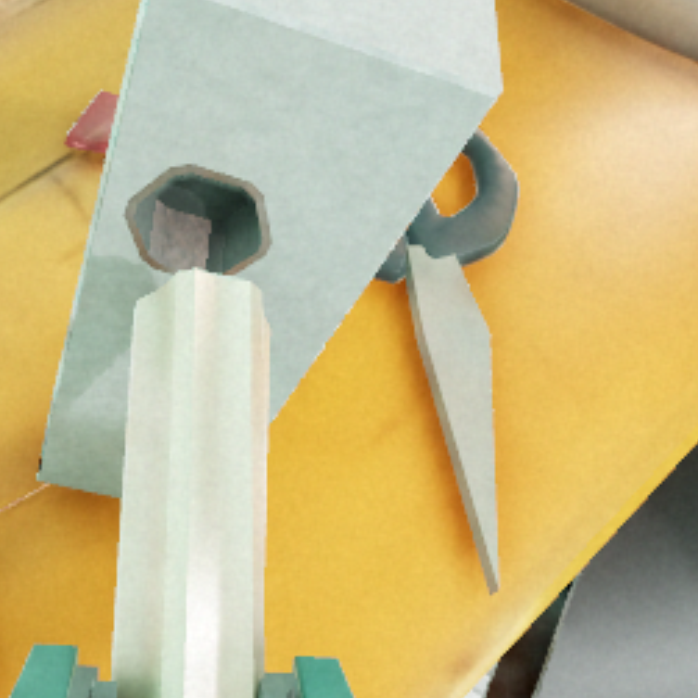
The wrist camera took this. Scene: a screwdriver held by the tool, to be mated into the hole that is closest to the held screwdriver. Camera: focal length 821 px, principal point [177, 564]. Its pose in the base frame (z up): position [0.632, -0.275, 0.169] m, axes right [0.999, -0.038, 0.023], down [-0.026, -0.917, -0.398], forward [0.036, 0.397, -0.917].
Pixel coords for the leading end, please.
[203, 299]

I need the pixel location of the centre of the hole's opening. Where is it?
[199, 228]

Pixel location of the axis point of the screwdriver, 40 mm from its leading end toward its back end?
[195, 622]

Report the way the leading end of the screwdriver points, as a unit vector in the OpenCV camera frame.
[0.03, -0.91, 0.41]

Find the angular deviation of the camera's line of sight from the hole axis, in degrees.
44°

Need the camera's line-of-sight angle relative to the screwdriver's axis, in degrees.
48°

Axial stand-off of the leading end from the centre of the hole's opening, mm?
19.1 mm

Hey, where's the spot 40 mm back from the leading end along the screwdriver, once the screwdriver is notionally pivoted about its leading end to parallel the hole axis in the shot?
[170, 621]

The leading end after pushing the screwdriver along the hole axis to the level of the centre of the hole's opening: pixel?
[216, 181]

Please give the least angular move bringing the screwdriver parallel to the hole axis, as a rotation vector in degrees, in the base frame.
[0, 0, -4]

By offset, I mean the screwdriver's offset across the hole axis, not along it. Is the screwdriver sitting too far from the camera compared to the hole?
No

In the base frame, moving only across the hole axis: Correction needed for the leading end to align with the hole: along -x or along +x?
-x

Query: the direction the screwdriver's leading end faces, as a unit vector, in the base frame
[0.07, 1.00, -0.01]
